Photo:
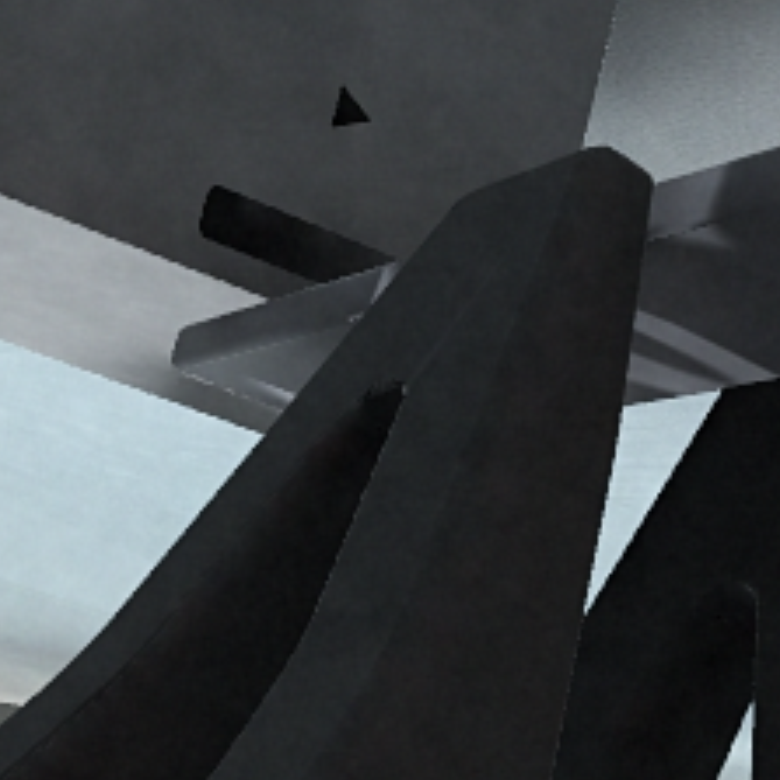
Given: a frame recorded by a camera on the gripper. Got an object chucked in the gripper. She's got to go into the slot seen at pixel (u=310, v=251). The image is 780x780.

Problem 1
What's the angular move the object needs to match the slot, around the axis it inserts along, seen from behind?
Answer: 2 degrees counterclockwise

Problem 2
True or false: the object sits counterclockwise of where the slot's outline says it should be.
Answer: False.

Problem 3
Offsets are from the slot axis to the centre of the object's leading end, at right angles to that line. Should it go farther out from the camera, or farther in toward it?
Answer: Farther out from the camera, 8.1 mm.

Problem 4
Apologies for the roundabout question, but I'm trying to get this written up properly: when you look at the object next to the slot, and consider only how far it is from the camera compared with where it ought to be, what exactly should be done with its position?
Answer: Move it farther from the camera

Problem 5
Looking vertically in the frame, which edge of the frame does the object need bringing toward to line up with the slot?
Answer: The top edge

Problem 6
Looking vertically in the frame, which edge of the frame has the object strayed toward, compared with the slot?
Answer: The bottom edge

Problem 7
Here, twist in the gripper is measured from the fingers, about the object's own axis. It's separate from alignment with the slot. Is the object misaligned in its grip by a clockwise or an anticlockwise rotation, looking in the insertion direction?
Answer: Anticlockwise
